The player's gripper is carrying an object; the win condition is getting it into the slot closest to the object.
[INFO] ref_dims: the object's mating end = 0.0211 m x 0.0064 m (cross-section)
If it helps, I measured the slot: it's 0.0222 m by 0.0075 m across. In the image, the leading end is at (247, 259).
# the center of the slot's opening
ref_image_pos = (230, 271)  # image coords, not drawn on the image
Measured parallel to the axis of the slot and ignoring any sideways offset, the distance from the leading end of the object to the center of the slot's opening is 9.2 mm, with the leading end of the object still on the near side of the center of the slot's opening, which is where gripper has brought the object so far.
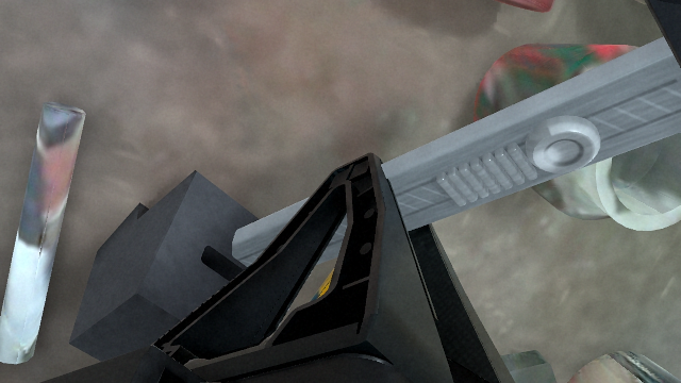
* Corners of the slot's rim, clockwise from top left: (206, 243), (259, 280), (254, 298), (199, 261)
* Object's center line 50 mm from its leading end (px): (376, 207)
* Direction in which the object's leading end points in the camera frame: [-0.77, 0.34, 0.53]
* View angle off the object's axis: 46.8°
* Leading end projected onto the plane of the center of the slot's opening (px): (229, 271)
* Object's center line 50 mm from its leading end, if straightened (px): (364, 180)
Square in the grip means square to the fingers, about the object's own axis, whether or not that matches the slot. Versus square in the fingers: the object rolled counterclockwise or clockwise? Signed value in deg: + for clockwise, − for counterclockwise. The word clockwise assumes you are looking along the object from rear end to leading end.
-5.0
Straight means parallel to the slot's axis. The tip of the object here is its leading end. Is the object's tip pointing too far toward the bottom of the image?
No
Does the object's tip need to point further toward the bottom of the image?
Yes
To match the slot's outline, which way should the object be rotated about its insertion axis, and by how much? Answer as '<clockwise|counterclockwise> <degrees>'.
clockwise 5.0
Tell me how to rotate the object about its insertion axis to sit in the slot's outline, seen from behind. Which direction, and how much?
Clockwise, 5.0 degrees
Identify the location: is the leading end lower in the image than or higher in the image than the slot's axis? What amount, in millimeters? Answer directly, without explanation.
Higher, 0.3 mm
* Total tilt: 9.2°
